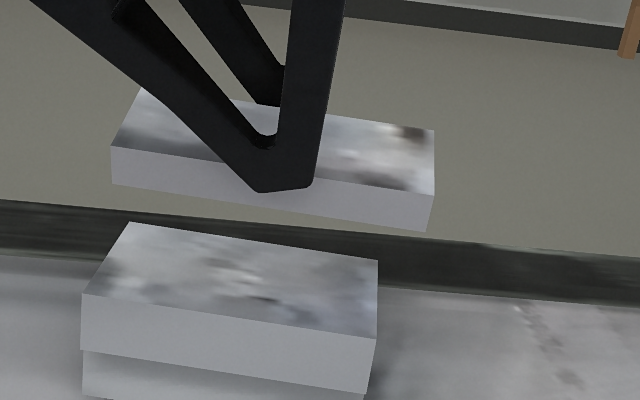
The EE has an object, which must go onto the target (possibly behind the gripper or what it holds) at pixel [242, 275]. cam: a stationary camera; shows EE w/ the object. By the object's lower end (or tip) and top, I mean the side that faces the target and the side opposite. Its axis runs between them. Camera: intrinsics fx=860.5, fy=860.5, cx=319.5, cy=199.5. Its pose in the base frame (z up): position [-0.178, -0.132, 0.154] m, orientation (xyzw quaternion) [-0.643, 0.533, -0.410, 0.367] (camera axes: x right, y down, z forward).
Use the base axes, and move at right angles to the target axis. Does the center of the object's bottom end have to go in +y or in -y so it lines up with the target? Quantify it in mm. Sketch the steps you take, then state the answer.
Move right ≈ -6.0 mm, along [0.11, -0.99, 0.00]
Move away from the camera ≈ 4.2 mm, along [0.99, 0.11, 0.00]
y: -6.0 × -0.99 + 4.2 × 0.11 = 6.4 mm
Answer: +y, 6.4 mm
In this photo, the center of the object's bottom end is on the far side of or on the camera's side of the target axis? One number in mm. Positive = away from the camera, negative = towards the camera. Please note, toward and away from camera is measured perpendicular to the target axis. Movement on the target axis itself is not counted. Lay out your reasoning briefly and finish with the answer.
Lower end at (276, 174), target at (242, 275)
Gap along the axis ≈ 33.4 mm
Pushed straight on, it lands at (262, 284)
Its miss has a component of 7.2 px towards the camera
Scale that way ≈ 1.75 px/mm
Offset = 7.2 / 1.75 = 4.1 mm
Answer: -4.1
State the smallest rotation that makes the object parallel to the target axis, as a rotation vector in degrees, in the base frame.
[0, 15, 0]
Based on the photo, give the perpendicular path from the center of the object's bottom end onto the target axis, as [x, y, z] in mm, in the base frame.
[3.5, 6.4, 0.0]
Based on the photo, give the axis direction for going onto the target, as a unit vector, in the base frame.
[0.00, 0.00, -1.00]
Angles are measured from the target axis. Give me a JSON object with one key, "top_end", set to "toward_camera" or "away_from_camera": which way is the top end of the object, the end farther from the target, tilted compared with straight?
{"top_end": "toward_camera"}
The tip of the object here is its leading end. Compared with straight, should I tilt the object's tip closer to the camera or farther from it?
Closer to the camera.
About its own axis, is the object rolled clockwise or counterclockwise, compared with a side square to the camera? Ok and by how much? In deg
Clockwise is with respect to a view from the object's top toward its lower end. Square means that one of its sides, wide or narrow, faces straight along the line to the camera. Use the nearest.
Clockwise, 5 deg
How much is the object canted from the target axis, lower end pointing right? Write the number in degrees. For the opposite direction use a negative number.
1
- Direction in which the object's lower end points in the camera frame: [-0.11, 0.78, 0.61]
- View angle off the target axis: 61 deg
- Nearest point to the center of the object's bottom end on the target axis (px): (254, 165)
